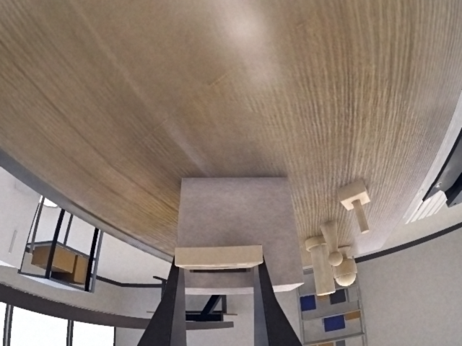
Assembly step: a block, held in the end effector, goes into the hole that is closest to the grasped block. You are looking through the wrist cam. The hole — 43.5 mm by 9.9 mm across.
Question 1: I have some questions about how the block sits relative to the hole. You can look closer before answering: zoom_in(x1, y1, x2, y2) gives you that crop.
zoom_in(150, 190, 260, 300)
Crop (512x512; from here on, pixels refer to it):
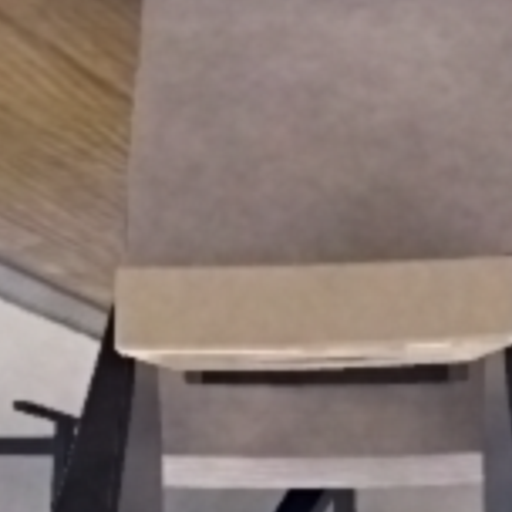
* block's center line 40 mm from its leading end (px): [323, 311]

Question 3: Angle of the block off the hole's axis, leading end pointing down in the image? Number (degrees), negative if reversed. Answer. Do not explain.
-10

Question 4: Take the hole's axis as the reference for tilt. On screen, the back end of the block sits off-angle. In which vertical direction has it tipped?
Down
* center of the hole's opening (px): [326, 354]
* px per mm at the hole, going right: 6.6
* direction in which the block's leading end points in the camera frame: [-0.05, 0.43, 0.90]

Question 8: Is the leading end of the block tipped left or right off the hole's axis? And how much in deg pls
0°
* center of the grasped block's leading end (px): [322, 336]

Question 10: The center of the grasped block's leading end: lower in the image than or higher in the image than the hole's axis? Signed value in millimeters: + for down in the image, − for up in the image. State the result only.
1
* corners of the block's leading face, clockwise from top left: [171, 307], [470, 297], [474, 360], [172, 370]
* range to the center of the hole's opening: 17.4 cm

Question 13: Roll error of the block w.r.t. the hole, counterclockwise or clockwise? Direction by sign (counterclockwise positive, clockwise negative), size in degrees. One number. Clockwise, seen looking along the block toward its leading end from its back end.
1
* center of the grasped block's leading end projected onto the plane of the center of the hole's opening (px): [322, 357]

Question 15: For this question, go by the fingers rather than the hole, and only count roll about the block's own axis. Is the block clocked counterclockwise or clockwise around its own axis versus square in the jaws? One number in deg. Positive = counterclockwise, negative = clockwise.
2
